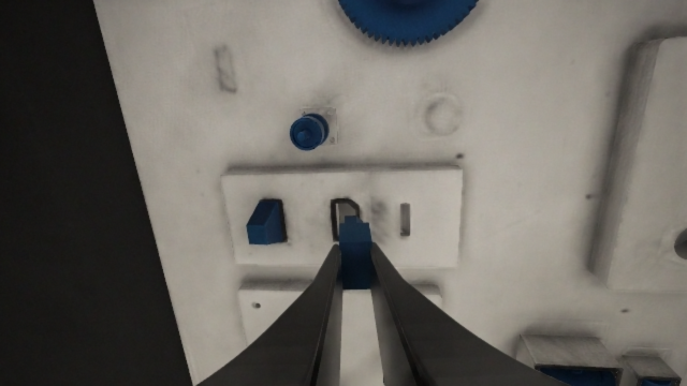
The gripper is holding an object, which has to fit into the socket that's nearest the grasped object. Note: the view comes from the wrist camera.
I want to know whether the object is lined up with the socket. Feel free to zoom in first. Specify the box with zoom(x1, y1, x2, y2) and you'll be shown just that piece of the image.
zoom(300, 160, 420, 280)
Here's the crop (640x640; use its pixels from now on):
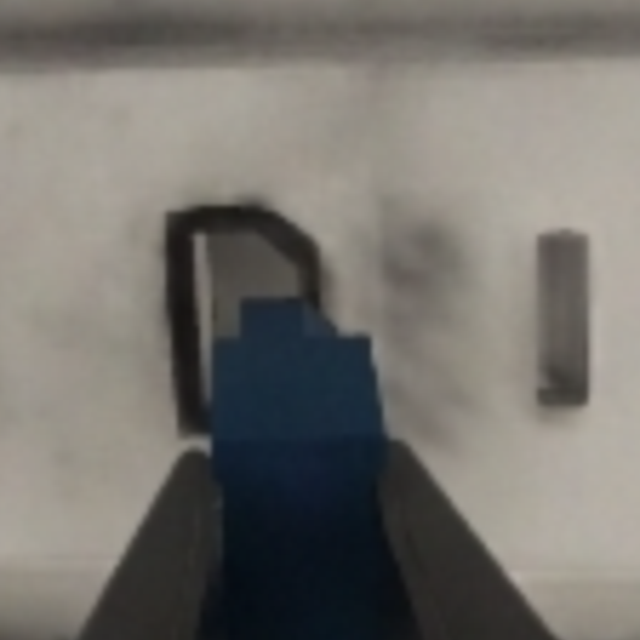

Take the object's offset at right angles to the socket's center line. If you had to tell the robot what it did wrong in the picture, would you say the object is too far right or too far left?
I'd say it's too far right.

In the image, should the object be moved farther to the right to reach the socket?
No

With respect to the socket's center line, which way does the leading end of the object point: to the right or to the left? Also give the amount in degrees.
7.6° left

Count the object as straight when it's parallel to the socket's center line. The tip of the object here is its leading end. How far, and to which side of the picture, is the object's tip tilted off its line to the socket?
7.6° to the left

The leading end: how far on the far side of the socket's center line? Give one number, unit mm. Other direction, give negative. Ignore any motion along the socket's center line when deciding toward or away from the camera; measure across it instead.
-2

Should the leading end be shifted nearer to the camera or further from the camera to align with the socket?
Further

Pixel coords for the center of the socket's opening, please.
(248, 323)

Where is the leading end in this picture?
(290, 386)

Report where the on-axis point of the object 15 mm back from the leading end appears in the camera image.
(296, 481)

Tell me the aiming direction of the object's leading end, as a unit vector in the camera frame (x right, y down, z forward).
[0.00, -0.37, 0.93]

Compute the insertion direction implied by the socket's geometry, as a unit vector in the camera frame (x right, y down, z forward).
[0.12, -0.32, 0.94]

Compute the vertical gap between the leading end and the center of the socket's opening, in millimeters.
14

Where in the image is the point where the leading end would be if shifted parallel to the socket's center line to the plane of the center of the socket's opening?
(304, 320)
